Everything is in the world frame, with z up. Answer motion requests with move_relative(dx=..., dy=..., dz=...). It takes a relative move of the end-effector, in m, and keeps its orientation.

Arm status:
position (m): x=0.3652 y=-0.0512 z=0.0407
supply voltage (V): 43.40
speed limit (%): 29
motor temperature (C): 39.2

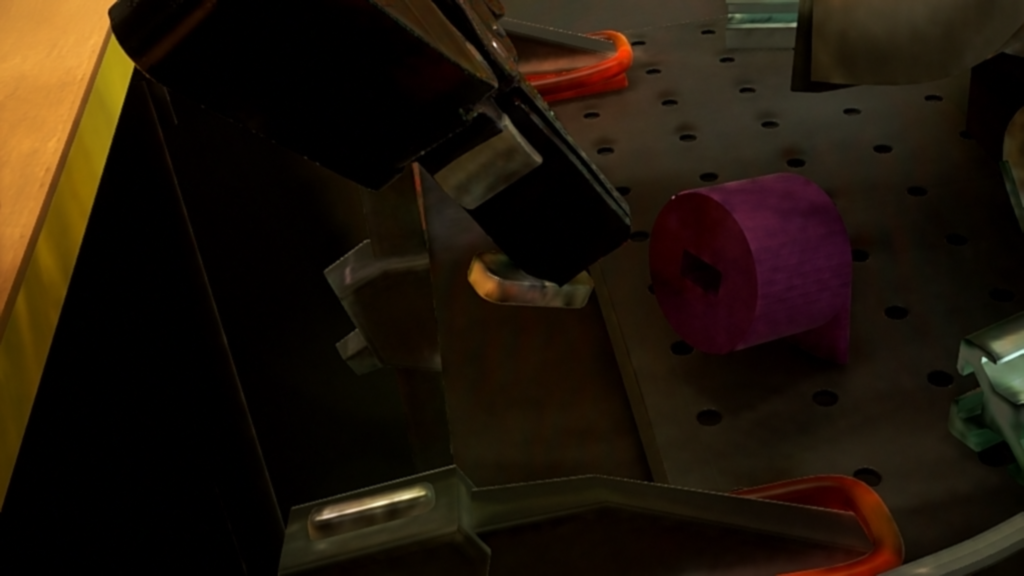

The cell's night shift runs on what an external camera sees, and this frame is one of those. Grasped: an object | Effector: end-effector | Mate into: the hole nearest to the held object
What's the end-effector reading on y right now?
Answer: -0.0512
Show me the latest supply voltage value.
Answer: 43.40 V
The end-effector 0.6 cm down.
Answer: move_relative(dx=0.0000, dy=0.0000, dz=-0.0060)
